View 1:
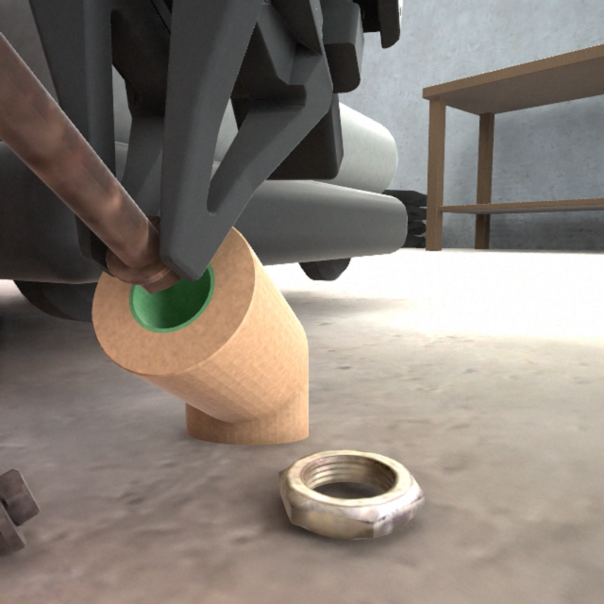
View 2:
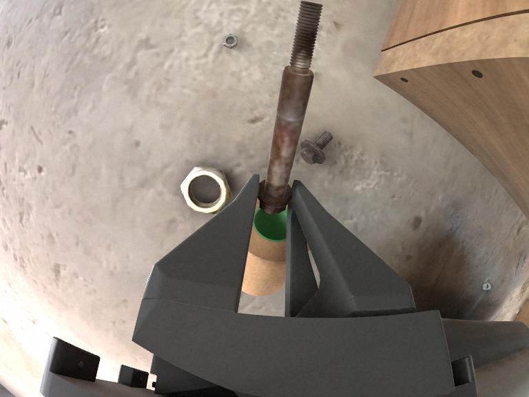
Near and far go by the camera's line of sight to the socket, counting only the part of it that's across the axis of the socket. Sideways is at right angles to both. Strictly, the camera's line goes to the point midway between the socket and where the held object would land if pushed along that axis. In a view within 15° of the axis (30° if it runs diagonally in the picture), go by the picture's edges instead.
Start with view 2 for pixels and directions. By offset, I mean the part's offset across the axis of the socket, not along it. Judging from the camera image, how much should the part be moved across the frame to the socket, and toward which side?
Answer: 4.4 mm toward the right
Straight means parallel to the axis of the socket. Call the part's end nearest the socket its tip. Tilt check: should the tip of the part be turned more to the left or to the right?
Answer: left
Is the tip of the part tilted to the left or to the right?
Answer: The tip is tilted to the right.
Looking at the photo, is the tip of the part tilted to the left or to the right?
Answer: To the right.
